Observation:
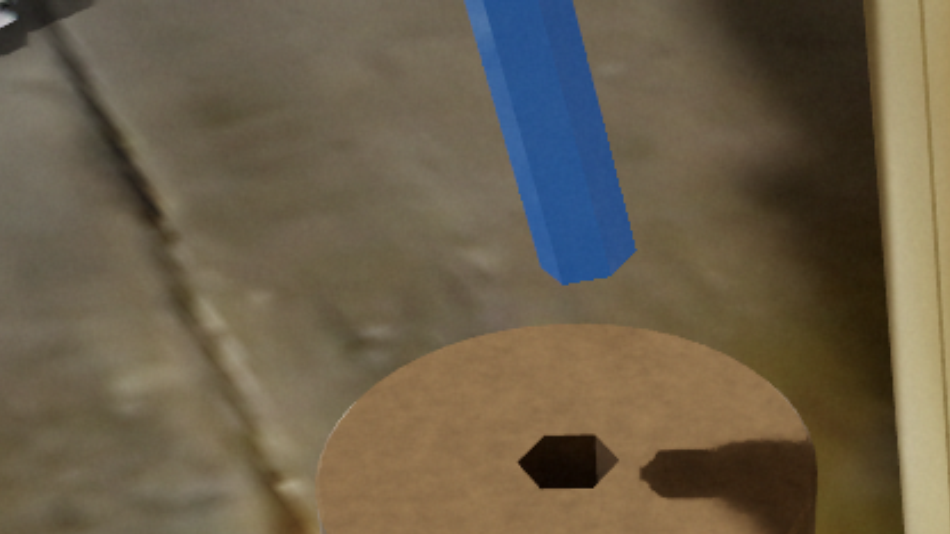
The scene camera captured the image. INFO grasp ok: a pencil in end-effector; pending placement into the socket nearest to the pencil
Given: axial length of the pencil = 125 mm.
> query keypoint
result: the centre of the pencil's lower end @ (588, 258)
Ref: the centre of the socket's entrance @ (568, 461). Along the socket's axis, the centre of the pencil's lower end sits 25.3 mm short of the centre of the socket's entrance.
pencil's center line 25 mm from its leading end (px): (524, 21)
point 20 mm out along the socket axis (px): (559, 299)
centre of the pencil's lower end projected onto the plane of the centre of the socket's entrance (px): (597, 466)
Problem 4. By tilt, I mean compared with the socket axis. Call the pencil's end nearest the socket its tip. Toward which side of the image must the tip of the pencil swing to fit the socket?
Left
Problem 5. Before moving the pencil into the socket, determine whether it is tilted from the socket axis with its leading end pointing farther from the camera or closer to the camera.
closer
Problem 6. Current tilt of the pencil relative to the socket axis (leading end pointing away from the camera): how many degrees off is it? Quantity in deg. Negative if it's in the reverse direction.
-3
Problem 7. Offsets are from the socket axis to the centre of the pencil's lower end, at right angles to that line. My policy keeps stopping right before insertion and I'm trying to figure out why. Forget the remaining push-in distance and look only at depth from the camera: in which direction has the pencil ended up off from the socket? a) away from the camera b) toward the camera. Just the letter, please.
b
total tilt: 12 degrees
